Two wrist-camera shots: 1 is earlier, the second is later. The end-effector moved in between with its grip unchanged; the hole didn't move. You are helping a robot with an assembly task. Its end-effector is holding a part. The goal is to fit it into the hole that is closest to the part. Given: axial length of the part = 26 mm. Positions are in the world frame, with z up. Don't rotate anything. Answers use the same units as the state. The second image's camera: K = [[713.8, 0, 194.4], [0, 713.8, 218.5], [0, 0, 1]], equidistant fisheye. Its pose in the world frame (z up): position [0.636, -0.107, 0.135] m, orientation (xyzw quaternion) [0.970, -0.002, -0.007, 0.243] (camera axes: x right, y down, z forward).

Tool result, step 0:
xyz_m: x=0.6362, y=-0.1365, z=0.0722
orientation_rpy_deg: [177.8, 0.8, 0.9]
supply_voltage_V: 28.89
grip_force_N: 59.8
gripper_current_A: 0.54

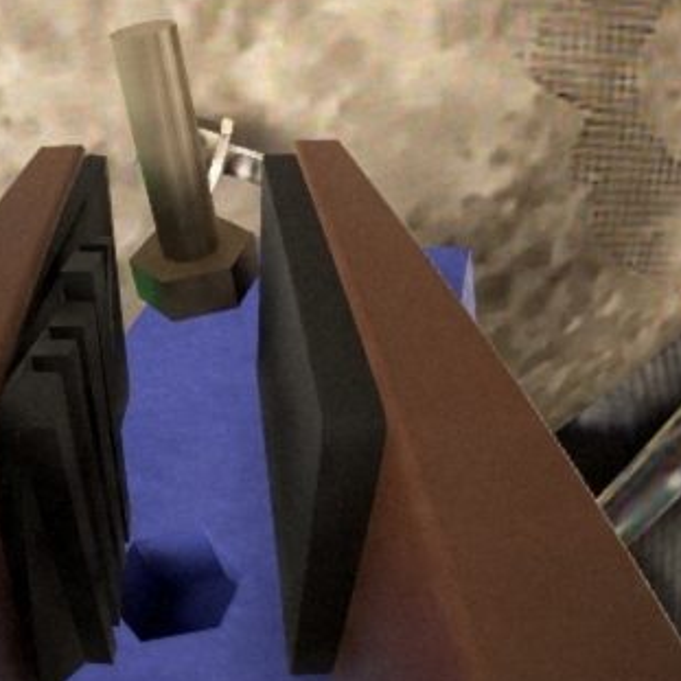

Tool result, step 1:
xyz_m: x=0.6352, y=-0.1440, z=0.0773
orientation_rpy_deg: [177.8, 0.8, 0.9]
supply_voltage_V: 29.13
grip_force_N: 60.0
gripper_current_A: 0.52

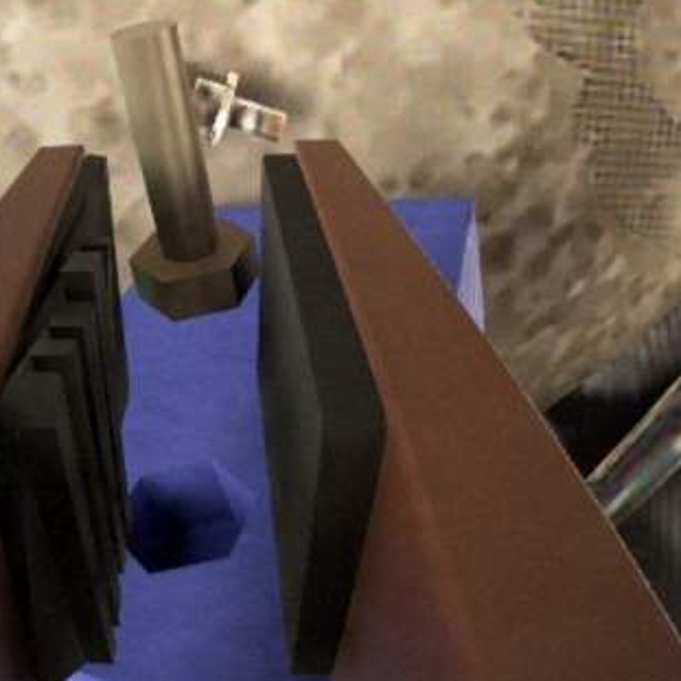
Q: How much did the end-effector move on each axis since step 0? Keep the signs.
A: x=-0.0010, y=-0.0075, z=0.0051

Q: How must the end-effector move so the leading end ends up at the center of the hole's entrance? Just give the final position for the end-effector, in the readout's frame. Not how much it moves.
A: x=0.6329, y=-0.1740, z=0.0822

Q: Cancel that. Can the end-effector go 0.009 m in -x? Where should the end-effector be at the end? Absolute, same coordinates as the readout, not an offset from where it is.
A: x=0.6262, y=-0.1440, z=0.0773
